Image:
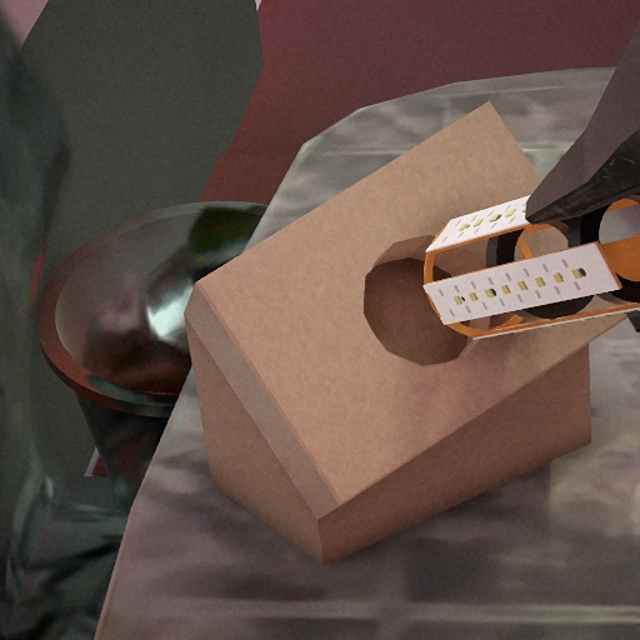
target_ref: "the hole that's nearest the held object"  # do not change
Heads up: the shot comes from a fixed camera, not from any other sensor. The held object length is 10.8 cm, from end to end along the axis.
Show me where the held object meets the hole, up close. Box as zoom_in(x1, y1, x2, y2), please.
zoom_in(270, 90, 640, 460)
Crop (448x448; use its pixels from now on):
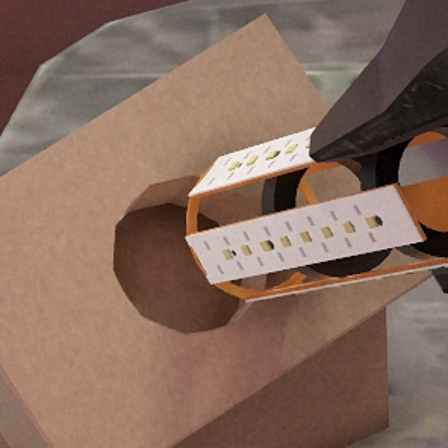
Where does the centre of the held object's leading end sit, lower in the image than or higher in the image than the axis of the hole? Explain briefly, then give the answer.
Leading end at (253, 225), hole at (191, 254)
Gap along the axis ≈ 7.8 mm
Pushed straight in, it lands at (247, 231)
Its miss has a component of 24.1 px toward the top of the picture
Scale that way ≈ 3.73 px/mm
Offset = 24.1 / 3.73 = 6.5 mm
Final answer: Higher
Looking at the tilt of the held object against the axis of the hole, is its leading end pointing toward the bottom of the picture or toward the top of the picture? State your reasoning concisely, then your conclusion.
Leading end at (253, 225)
50 mm back along its center line: (345, 203)
If it were straight, that would be at (295, 186)
The difference has a component of 14.6 px toward the bottom of the picture
At about 4.04 px/mm, that's 14.6 / 4.04 = 3.6 mm
Its rear end leans asin(3.6 / 50) = 4° that way, so its leading end points toward the top of the picture
Final answer: Up
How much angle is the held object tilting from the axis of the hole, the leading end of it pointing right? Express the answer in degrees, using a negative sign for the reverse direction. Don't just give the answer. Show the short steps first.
Leading end at (253, 225)
50 mm back along its center line: (345, 203)
If it were straight, that would be at (295, 186)
The difference has a component of 51.2 px right
At about 4.04 px/mm, that's 51.2 / 4.04 = 12.7 mm
Its rear end leans asin(12.7 / 50) = 15° that way, so its leading end points left
Final answer: -15
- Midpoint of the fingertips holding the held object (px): (380, 228)
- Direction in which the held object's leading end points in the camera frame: [-0.38, 0.09, 0.92]
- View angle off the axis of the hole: 15°
